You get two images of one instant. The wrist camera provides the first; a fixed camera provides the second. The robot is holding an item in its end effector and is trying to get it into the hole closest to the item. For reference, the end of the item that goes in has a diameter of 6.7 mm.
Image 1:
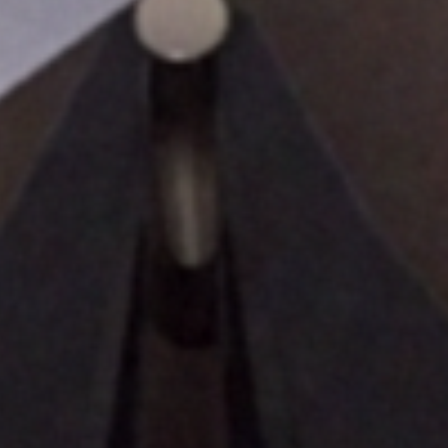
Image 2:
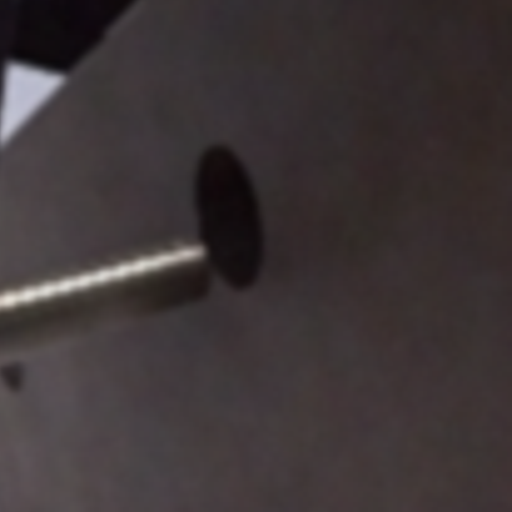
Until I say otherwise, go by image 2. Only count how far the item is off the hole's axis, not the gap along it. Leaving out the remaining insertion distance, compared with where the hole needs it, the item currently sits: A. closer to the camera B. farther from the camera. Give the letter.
B
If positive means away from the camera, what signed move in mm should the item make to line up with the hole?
-1.8 mm
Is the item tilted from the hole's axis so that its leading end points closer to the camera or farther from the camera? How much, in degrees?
Closer, 1 degree
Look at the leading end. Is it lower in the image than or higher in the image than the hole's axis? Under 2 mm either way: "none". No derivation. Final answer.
Lower
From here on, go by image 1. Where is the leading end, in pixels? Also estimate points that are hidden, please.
(192, 240)
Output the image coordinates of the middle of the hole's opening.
(194, 286)
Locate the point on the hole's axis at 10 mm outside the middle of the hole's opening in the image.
(190, 241)
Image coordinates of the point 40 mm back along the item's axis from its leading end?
(181, 16)
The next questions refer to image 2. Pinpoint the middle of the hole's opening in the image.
(227, 218)
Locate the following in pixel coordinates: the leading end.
(199, 265)
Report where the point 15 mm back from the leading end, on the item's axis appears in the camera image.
(18, 318)
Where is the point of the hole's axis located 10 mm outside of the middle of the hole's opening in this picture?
(106, 254)
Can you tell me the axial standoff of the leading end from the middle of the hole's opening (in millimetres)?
2.3 mm
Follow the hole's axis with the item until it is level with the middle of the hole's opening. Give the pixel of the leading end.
(226, 257)
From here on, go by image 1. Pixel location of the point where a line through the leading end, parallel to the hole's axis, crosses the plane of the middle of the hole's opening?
(193, 250)
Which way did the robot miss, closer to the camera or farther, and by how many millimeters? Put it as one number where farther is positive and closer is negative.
+3.3 mm
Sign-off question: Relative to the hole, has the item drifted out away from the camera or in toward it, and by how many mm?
Out away from the camera, 3.3 mm
